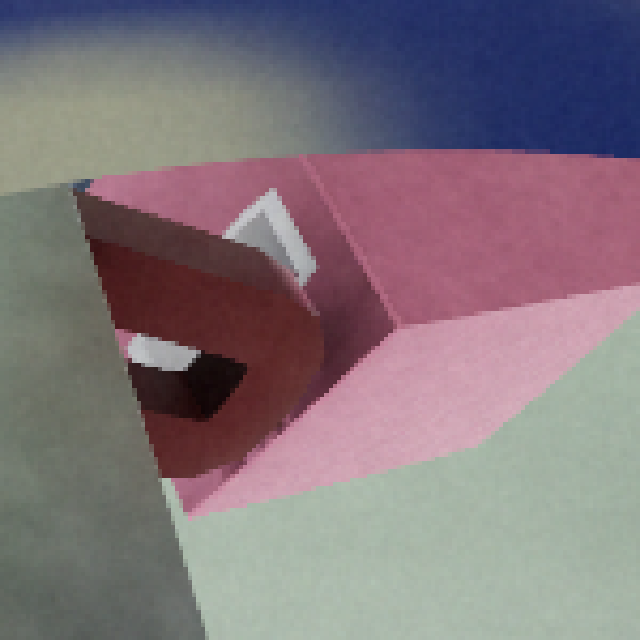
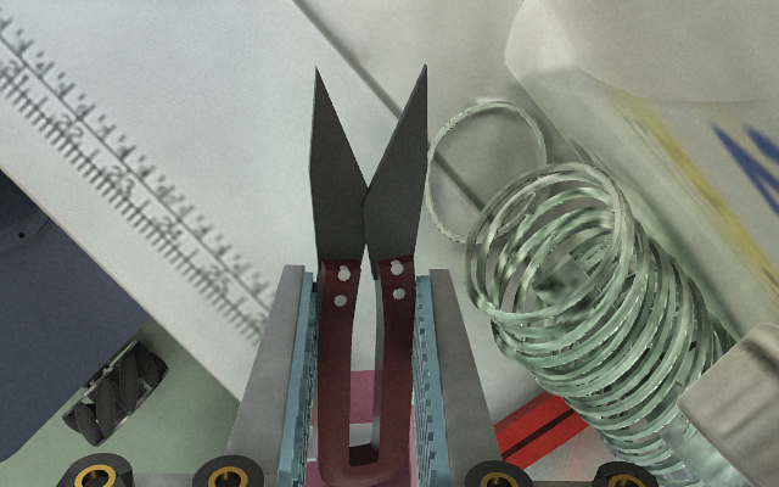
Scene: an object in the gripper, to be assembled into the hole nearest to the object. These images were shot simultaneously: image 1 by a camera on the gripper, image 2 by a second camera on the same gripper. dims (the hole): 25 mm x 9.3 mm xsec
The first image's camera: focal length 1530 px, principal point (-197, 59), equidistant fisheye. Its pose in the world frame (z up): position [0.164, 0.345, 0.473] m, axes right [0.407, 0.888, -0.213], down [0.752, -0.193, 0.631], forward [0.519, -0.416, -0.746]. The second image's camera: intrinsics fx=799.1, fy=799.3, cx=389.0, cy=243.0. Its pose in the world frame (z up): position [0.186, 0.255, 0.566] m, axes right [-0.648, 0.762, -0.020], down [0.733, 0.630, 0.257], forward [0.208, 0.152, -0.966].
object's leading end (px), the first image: (277, 385)
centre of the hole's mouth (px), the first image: (215, 310)
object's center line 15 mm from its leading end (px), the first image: (160, 354)
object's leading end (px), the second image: (359, 477)
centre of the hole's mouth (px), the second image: (337, 442)
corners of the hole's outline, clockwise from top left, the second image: (294, 429), (381, 425), (382, 454), (292, 459)
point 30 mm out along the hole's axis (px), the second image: (324, 383)
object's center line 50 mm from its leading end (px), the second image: (364, 323)
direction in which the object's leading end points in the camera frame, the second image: [-0.04, 0.87, 0.49]
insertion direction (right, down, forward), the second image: [0.06, 0.68, 0.73]
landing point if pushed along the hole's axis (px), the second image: (360, 484)
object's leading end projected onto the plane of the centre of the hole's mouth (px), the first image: (305, 380)
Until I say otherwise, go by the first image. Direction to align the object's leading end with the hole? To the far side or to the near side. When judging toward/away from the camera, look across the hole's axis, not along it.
far side
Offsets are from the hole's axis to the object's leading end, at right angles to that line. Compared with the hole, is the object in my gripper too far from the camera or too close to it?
It's too close to the camera.
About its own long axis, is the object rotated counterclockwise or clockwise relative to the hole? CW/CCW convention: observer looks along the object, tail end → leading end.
counterclockwise
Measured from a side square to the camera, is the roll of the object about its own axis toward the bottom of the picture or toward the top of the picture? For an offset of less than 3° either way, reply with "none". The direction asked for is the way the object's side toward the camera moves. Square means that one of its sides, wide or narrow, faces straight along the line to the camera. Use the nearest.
down
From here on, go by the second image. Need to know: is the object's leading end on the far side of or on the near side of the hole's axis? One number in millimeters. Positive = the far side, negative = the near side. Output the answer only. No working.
-14.1
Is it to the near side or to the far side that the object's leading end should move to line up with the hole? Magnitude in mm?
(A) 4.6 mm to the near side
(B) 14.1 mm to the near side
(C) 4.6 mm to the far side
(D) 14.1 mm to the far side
D
